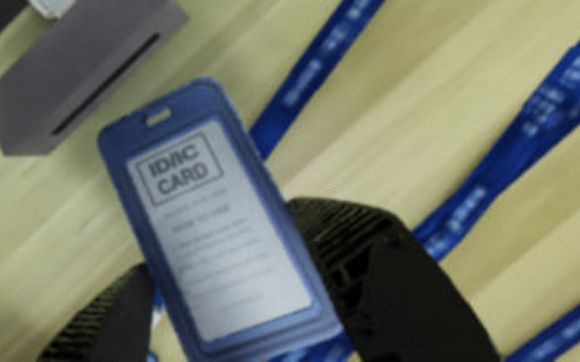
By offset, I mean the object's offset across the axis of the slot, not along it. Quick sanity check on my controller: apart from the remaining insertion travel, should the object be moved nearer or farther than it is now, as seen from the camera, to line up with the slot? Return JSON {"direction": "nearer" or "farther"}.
{"direction": "nearer"}
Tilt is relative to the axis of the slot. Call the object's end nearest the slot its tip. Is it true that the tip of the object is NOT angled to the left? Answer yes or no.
yes
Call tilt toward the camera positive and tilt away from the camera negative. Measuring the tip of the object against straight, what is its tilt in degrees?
+17°
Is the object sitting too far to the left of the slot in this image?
No
